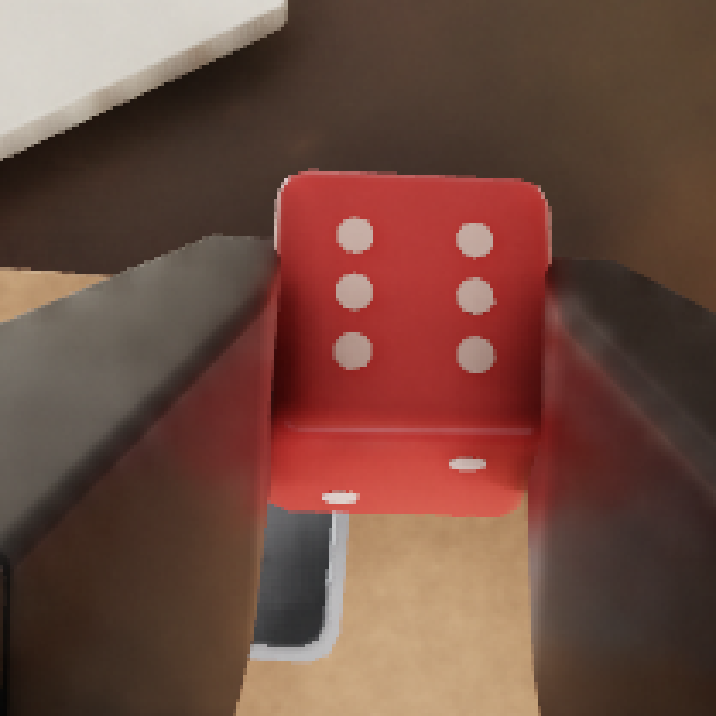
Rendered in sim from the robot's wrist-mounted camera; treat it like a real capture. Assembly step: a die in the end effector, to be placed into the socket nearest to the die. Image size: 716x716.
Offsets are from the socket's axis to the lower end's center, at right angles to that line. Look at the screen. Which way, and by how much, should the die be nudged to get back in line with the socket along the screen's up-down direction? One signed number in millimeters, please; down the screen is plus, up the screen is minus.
+4 mm
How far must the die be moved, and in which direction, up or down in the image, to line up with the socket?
4 mm down
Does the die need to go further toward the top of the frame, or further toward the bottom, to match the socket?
Further toward the bottom
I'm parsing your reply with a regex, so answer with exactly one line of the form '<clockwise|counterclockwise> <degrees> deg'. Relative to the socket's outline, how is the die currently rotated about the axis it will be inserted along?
counterclockwise 2 deg
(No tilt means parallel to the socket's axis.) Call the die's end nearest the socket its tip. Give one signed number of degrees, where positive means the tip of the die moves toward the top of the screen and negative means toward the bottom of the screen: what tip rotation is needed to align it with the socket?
11
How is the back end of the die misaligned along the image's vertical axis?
Tilted up
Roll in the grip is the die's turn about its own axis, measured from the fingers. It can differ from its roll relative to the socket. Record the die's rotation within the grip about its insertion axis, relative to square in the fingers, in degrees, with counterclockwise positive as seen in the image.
+2°
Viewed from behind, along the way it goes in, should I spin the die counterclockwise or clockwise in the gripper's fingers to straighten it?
clockwise
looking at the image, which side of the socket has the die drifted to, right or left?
right
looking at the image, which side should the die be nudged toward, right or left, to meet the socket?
left
